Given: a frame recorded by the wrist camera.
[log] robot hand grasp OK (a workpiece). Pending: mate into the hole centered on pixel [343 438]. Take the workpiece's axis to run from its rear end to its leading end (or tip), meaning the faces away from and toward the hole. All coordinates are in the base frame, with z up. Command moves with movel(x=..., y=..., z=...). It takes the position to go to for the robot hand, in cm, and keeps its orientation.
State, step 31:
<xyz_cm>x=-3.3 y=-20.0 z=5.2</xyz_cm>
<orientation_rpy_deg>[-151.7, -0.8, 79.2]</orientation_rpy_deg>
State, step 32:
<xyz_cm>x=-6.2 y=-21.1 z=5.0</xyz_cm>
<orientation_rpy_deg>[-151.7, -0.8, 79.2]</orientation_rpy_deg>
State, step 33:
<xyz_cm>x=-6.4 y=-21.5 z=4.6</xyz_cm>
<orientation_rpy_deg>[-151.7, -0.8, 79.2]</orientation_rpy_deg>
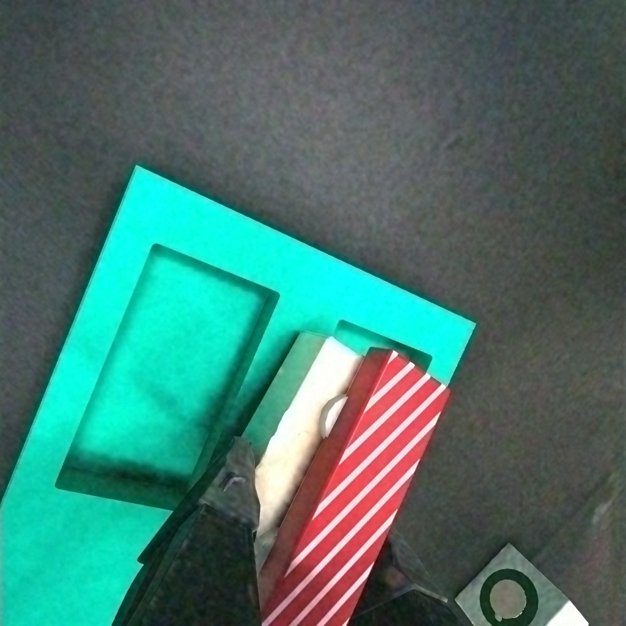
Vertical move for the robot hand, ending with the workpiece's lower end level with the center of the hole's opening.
movel(x=-6.4, y=-21.5, z=3.5)
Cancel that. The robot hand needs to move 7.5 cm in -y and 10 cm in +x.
movel(x=3.6, y=-29.0, z=4.6)
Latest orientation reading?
[-151.7, -0.8, 79.2]
